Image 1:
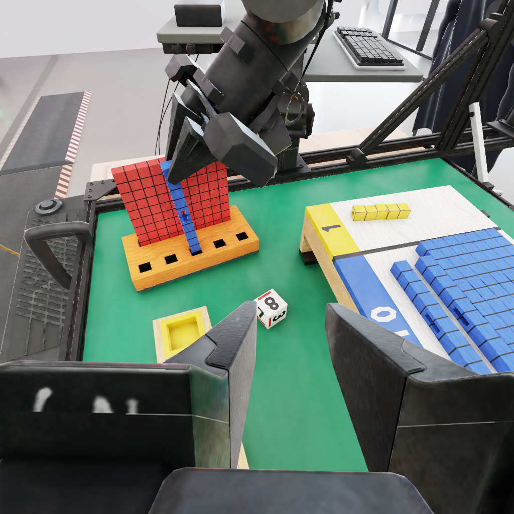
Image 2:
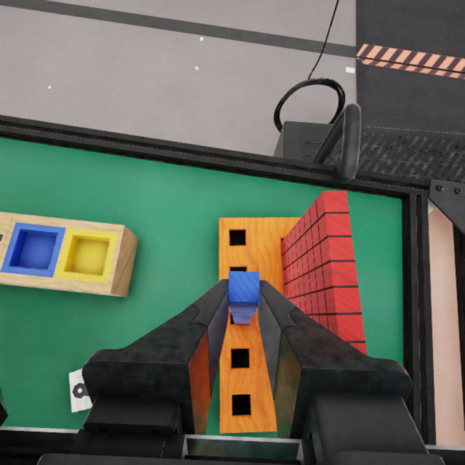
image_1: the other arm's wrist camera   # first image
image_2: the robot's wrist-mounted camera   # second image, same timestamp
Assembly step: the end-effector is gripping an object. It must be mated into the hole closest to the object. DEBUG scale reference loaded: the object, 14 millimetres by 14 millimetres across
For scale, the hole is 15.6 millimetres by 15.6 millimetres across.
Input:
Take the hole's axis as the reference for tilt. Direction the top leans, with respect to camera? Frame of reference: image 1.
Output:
Toward the camera.
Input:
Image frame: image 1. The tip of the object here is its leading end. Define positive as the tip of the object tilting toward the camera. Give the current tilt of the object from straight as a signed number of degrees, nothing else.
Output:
-4
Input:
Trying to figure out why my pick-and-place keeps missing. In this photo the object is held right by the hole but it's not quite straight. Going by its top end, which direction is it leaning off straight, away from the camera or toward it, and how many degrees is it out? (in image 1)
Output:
Toward the camera, 4°
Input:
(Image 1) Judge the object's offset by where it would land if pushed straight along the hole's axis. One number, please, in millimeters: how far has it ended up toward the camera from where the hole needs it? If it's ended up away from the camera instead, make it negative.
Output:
-2.1 mm
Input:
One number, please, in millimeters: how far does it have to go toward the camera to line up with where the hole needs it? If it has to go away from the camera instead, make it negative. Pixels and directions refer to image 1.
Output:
+2.1 mm
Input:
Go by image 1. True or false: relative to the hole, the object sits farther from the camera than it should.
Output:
True
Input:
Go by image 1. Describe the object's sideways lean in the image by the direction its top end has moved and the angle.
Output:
Left, 4°
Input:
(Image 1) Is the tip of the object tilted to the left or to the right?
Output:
The tip is tilted to the right.
